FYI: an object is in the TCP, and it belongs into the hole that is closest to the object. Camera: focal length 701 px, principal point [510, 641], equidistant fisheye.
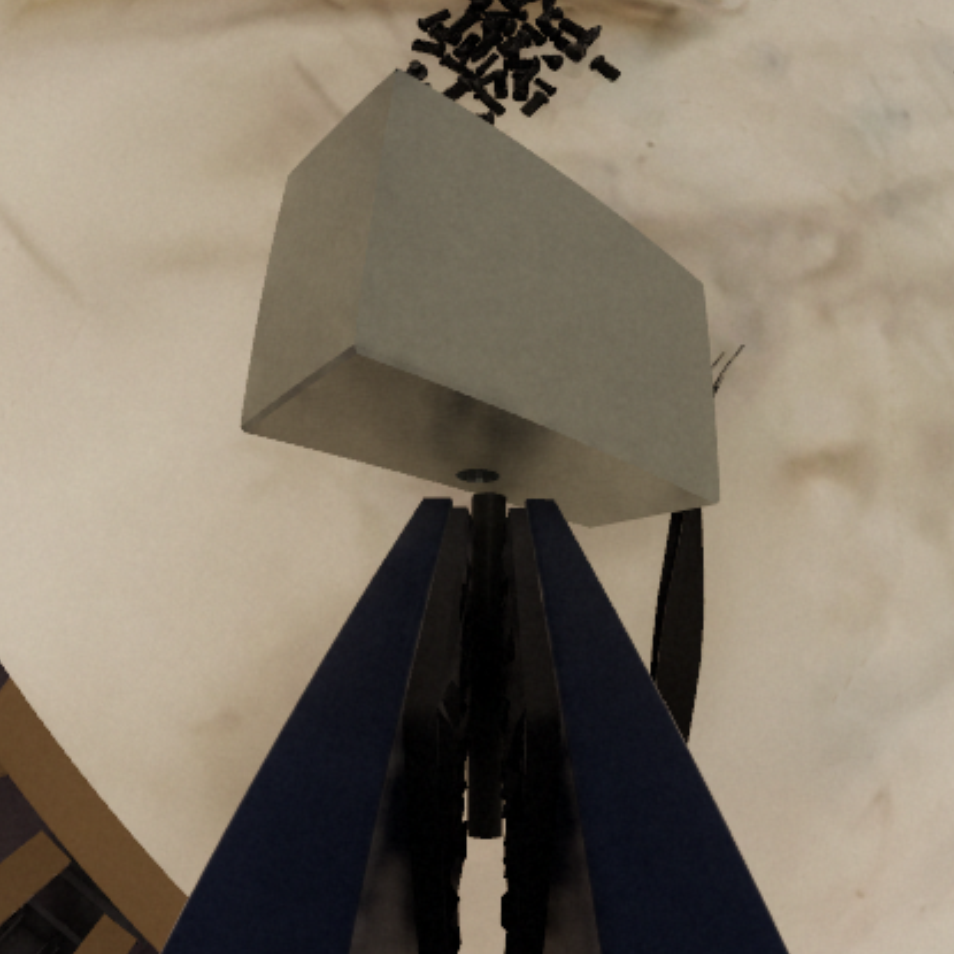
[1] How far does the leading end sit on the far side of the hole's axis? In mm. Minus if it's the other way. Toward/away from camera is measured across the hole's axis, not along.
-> +4.1

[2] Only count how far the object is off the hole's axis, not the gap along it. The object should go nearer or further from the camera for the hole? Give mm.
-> Nearer, 4.1 mm.

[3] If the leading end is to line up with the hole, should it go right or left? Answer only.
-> Left

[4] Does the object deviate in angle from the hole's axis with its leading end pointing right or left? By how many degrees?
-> Left, 1 degree

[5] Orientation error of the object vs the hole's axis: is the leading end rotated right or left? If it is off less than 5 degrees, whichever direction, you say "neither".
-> neither

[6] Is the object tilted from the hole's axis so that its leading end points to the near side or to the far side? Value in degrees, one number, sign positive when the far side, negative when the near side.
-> -1
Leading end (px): [489, 497]
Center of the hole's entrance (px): [477, 476]
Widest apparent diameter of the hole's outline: 44 px
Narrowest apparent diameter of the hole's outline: 14 px
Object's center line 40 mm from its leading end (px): [485, 797]
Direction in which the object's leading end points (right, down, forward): [0.01, -1.00, 0.08]
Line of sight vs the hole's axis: 72 degrees
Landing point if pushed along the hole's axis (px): [489, 485]
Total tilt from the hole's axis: 1 degree
